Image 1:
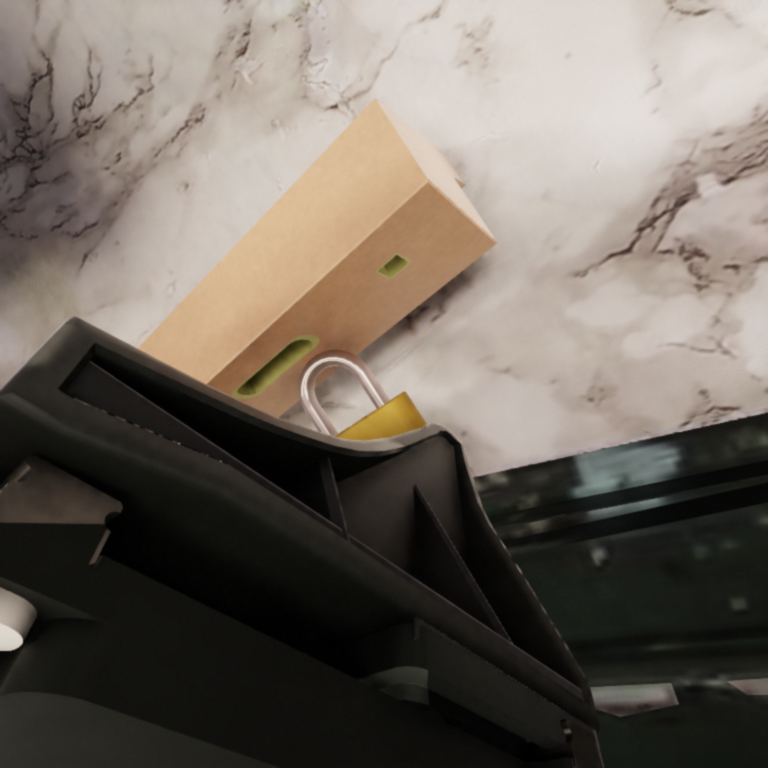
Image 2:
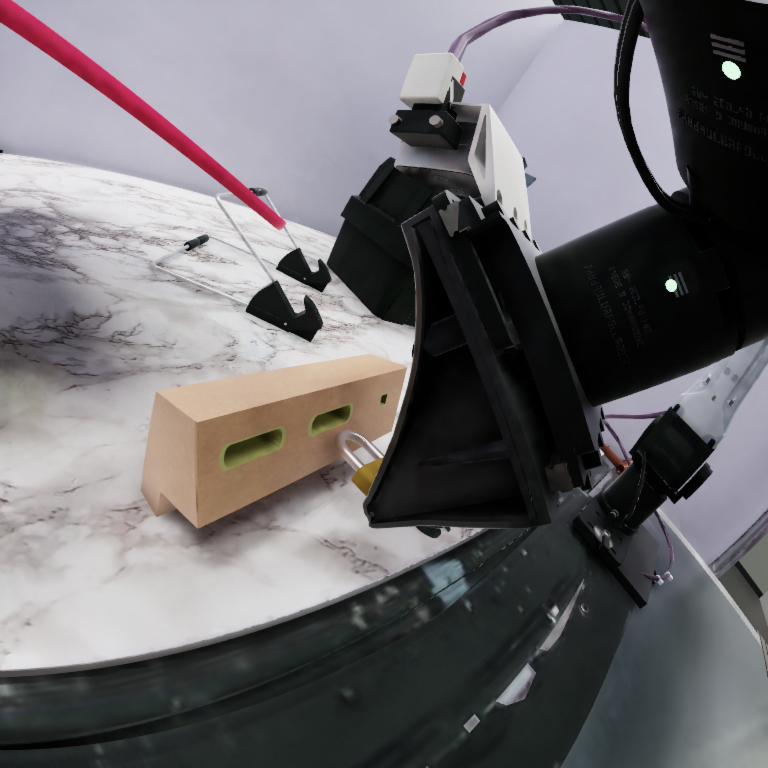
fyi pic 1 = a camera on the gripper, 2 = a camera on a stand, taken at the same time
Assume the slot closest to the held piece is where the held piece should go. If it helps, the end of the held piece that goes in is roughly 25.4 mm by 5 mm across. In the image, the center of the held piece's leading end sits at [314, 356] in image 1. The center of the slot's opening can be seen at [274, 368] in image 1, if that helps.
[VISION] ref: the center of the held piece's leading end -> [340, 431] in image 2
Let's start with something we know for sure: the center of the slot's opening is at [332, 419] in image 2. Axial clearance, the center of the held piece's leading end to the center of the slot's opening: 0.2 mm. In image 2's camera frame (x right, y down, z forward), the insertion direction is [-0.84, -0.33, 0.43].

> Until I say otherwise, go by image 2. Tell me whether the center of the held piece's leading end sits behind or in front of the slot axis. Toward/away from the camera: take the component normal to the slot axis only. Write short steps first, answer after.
Image 2: leading end at [340, 431], slot at [332, 419]
Image 1: leading end at [314, 356], slot at [274, 368]
Let g be the gap along the axis, d the offset away from image 2's camera, and s the offset downward in image 2
s ≈ 3.6 mm
In image 2 it looks 6.4 mm out along the axis: 0.86 g + 0.51 d - 0.01 s = 6.4
In image 1 it looks 12.6 mm across the axis (right is positive): 0.99 d + 0.14 s = 12.6
Solving: g = 0.2 mm, d = 12.2 mm
Final answer: Behind
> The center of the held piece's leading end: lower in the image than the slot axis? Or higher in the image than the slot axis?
Lower
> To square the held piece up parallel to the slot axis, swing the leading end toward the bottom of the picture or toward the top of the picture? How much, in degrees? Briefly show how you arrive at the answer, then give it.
Leading end at [340, 431]
50 mm back along its center line: [411, 503]
If it were straight, that would be at [429, 473]
The difference has a component of 36.2 px toward the bottom of the picture
At about 2.17 px/mm, that's 36.2 / 2.17 = 16.7 mm
Its back end leans asin(16.7 / 50) = 20° that way, so its leading end points toward the top of the picture
Final answer: 20 deg down
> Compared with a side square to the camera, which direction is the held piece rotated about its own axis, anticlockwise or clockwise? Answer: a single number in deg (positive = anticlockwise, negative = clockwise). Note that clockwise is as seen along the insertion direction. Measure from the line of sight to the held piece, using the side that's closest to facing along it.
30
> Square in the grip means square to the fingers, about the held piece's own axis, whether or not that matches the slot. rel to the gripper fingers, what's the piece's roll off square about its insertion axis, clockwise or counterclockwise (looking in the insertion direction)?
clockwise
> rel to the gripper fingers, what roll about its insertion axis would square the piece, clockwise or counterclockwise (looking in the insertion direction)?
counterclockwise
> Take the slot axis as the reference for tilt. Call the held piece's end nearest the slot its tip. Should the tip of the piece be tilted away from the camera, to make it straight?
Yes
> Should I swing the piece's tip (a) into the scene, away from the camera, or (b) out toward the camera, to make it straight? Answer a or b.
a
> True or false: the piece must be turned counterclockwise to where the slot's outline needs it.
True
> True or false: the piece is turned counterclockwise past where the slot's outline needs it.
False
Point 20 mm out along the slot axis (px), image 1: [299, 425]
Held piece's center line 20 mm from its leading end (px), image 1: [349, 410]
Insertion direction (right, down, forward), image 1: [-0.43, -0.83, 0.35]
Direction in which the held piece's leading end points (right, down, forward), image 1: [-0.55, -0.83, 0.01]
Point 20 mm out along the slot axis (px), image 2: [366, 435]
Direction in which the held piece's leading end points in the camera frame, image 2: [-0.69, -0.64, 0.34]
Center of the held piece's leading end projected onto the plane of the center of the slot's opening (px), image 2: [340, 431]
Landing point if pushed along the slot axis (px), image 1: [314, 355]
